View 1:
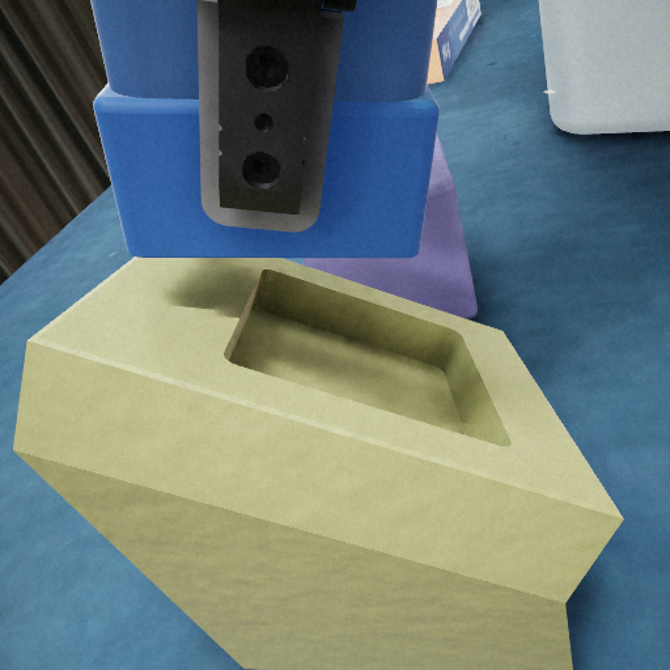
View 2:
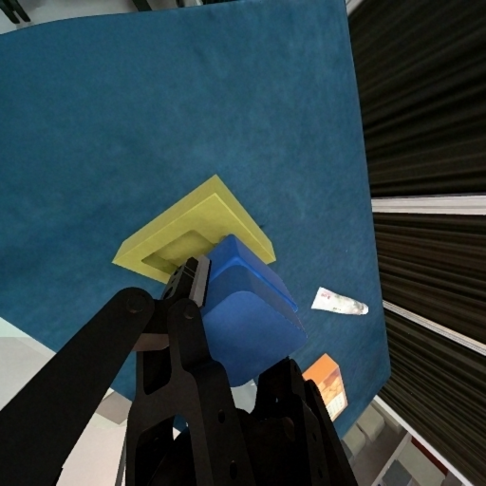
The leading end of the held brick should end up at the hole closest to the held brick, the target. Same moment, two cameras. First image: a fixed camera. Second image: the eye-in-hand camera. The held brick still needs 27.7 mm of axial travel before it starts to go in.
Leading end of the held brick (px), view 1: (279, 191)
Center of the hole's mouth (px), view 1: (367, 342)
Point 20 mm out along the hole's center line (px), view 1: (394, 273)
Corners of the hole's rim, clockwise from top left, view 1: (264, 267), (460, 331), (515, 450), (219, 360)
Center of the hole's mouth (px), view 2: (193, 263)
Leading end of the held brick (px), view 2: (230, 283)
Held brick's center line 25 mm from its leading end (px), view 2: (233, 307)
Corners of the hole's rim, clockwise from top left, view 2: (139, 261), (192, 228), (241, 265), (194, 285)
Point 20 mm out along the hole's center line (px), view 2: (191, 282)
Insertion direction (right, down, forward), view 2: [-0.09, -0.75, 0.65]
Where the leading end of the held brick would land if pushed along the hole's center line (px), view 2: (229, 255)
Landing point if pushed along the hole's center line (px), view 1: (251, 288)

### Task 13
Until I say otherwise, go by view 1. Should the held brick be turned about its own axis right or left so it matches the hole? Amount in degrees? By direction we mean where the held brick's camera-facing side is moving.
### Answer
7 degrees left

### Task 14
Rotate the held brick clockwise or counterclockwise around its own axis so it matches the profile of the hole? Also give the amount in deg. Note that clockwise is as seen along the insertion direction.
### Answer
7 degrees clockwise

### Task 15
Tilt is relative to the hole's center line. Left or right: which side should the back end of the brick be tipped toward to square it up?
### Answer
Right

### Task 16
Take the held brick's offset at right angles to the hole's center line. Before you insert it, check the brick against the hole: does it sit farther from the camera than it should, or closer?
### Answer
Farther

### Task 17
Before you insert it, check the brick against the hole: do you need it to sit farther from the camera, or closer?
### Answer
Closer

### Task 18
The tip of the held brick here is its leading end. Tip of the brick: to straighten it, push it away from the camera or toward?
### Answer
Toward

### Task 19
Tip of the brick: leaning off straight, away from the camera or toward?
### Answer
Away
